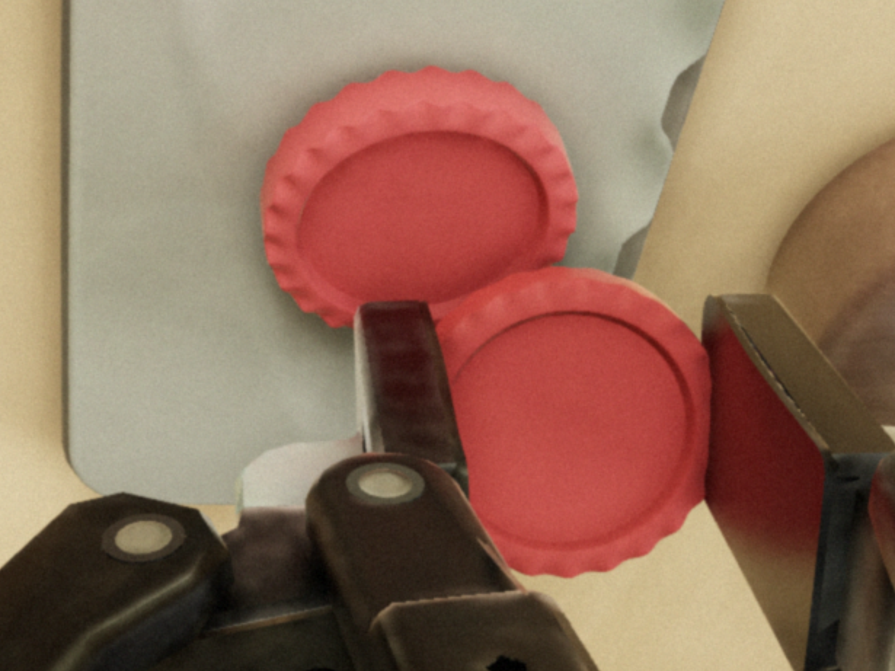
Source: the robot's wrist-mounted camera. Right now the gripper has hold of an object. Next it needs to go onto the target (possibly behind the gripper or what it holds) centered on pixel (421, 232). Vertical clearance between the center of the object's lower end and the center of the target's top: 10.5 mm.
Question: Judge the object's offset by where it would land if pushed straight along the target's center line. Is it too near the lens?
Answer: No
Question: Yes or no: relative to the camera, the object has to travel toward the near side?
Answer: Yes
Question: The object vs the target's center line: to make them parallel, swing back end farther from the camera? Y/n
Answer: yes
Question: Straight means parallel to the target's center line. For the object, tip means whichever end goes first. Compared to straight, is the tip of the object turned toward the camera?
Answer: No
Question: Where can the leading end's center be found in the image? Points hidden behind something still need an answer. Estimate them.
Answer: [555, 413]
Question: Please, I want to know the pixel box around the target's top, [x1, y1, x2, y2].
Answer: [263, 105, 578, 342]
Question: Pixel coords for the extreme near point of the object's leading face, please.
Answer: [515, 271]
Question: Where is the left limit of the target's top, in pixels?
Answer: [268, 270]
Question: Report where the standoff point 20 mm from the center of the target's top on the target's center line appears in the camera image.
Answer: [452, 376]
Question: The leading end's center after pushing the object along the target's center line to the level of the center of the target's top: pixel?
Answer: [535, 341]
